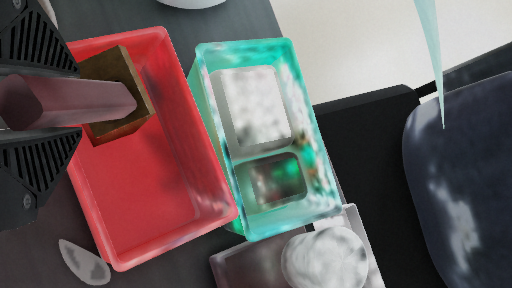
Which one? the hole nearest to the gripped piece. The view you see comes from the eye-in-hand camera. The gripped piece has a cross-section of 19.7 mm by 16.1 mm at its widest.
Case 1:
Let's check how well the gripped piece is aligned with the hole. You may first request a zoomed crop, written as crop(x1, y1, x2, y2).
crop(40, 10, 170, 140)
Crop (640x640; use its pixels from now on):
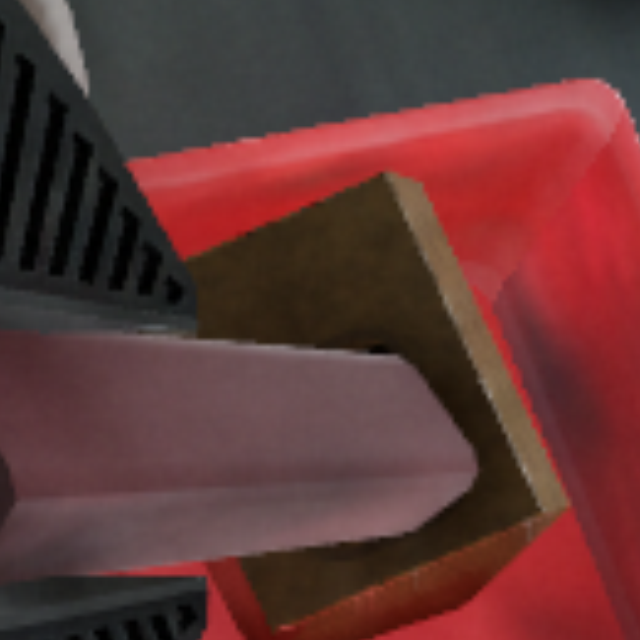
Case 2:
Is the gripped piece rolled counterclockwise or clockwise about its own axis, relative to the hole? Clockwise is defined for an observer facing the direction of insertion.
Counterclockwise
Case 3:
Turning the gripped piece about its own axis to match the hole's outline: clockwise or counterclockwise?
Clockwise
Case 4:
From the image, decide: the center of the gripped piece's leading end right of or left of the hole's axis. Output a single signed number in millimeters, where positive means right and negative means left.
5.7
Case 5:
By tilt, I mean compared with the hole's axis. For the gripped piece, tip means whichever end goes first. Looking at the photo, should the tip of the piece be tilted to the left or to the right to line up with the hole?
To the left.
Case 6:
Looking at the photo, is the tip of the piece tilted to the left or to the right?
To the right.
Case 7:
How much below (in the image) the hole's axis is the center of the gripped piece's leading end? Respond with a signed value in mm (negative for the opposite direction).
0.1
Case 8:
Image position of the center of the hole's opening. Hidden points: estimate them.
[353, 445]
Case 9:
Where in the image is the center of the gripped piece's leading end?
[394, 446]
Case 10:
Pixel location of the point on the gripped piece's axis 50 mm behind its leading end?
[222, 450]
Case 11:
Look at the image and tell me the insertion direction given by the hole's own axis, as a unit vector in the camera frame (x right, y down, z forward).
[-0.04, -0.11, 0.99]
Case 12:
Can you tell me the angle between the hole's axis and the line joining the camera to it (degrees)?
15°
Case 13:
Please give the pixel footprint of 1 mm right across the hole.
8.0
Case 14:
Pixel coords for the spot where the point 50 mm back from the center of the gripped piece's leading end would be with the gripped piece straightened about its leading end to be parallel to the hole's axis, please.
[275, 455]
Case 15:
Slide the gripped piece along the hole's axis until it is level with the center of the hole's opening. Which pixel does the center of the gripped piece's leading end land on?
[399, 445]
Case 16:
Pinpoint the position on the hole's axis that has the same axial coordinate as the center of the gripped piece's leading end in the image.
[347, 445]
